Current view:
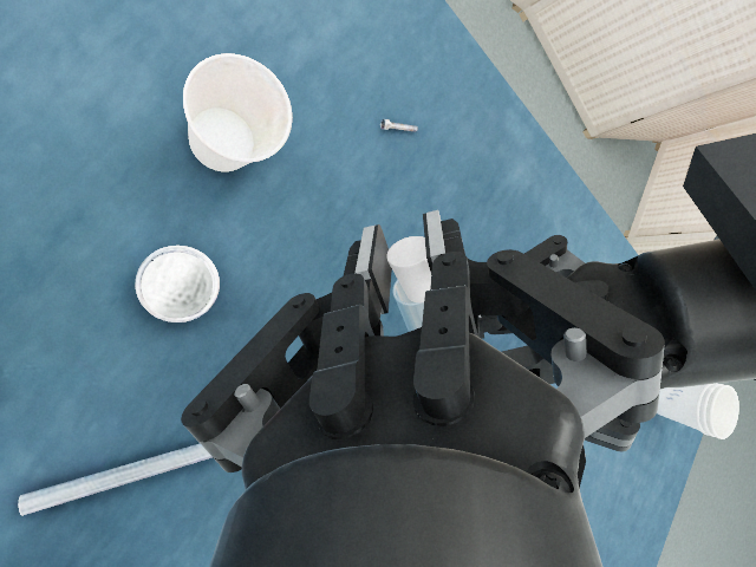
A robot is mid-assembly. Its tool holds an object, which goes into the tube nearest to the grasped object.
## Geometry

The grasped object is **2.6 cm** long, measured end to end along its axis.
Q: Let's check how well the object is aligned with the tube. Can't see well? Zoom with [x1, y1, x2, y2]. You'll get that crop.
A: [360, 230, 490, 360]
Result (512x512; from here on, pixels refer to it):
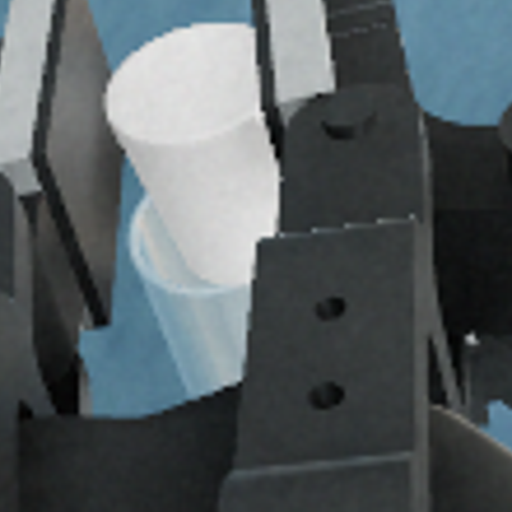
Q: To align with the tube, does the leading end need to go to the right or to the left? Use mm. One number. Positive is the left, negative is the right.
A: 3.6
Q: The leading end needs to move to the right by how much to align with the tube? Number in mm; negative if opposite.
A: -3.6
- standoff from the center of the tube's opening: 4.0 mm
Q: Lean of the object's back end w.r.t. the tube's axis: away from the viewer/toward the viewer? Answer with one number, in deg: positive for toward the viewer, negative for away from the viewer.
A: -9
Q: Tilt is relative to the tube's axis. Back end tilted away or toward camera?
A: away
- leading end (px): (246, 243)
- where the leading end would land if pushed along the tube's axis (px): (252, 263)
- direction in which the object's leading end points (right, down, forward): [0.29, 0.71, 0.64]
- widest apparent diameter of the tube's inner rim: 147 px
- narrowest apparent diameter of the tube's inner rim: 114 px
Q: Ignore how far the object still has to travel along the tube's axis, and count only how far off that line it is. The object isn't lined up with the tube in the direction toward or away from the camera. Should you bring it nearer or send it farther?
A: Farther
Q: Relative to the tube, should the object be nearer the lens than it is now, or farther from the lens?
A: Farther
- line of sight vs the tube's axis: 39°
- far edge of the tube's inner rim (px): (191, 170)
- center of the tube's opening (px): (208, 223)
